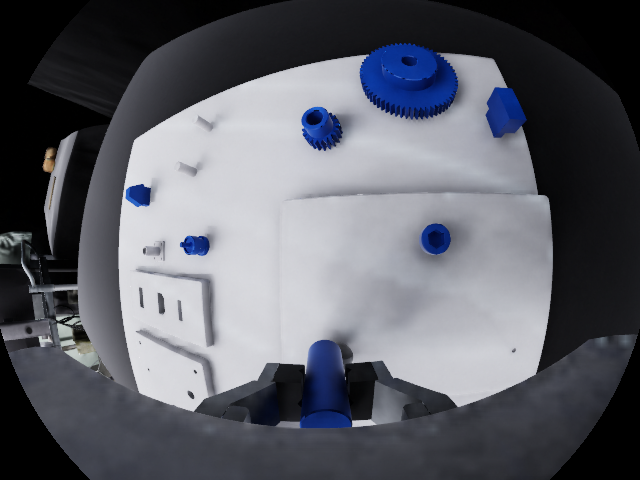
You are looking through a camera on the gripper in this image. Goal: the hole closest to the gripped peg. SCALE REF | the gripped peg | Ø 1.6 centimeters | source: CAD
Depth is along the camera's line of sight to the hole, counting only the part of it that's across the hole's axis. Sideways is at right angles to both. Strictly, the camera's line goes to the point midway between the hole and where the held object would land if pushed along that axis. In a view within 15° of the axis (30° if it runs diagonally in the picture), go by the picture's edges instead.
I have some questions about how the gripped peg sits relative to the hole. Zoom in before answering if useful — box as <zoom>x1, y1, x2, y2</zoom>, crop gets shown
<zoom>260, 290, 430, 460</zoom>
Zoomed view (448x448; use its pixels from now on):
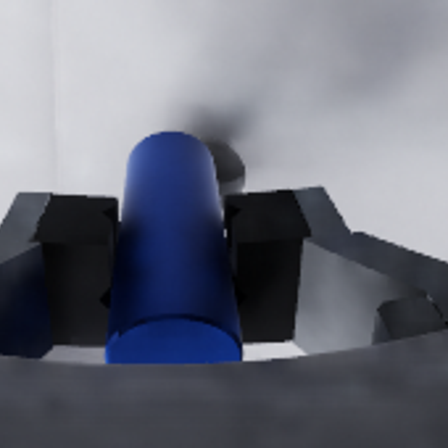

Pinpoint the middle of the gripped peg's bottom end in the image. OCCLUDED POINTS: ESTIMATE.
(170, 167)

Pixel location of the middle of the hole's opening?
(202, 175)

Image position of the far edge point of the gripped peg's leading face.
(151, 199)

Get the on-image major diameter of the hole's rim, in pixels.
86 px

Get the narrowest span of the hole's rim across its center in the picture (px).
74 px

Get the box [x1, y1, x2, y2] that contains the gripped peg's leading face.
[126, 130, 213, 202]

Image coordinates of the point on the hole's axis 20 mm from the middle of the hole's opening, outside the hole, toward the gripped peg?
(175, 223)

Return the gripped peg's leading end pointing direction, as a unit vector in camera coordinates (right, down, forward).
[0.01, -0.02, 1.00]

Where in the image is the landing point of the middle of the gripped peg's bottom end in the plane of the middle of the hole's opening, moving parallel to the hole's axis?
(179, 154)

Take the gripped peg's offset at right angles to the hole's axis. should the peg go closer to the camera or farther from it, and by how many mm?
farther from the camera, 1.6 mm

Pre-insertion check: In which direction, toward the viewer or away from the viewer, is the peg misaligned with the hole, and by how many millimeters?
Toward the viewer, 1.6 mm

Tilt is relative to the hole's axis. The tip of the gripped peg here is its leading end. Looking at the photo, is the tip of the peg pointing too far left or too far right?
It's pointing too far left.

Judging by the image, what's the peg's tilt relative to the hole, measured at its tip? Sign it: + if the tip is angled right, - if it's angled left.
-17°
